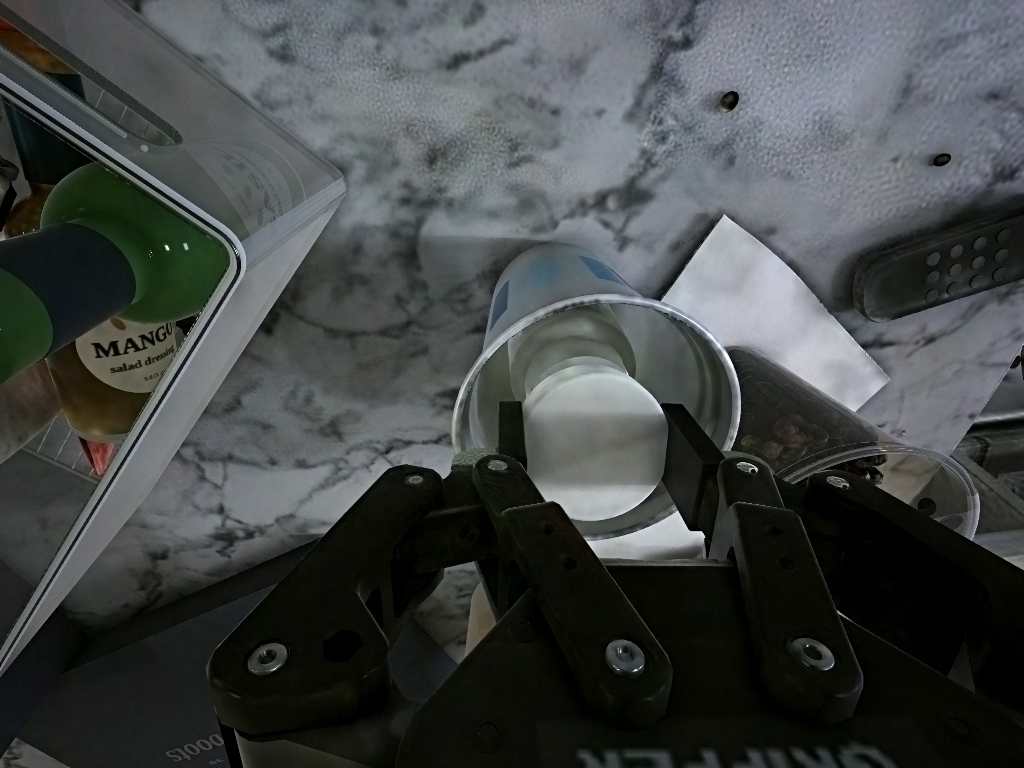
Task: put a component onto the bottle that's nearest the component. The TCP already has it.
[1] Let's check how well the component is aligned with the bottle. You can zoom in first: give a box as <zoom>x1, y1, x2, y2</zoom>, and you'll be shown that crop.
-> <zoom>420, 290, 710, 580</zoom>
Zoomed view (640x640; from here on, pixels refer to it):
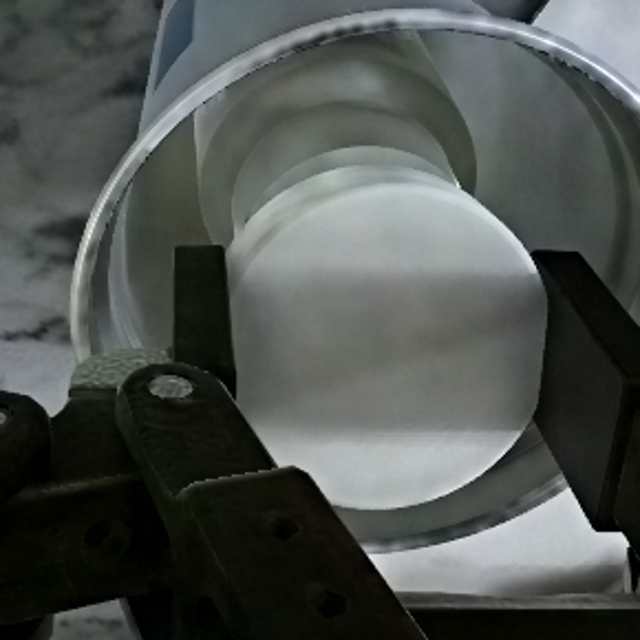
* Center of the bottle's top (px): [356, 253]
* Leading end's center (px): [367, 322]
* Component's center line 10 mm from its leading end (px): [381, 345]
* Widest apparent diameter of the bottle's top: 240 px
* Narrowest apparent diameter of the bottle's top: 200 px
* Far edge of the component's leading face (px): [412, 464]
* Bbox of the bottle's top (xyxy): [237, 146, 476, 350]
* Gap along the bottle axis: 30.0 mm
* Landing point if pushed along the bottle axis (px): [338, 219]
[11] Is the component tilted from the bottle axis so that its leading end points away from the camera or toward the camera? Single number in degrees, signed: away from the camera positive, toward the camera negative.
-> 16
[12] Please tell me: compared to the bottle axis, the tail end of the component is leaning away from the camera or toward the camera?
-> Toward
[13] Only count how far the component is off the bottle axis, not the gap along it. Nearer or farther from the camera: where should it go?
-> farther
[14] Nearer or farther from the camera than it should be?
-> nearer
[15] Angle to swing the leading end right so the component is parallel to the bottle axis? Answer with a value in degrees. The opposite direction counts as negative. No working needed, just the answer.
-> 6
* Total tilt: 17 deg
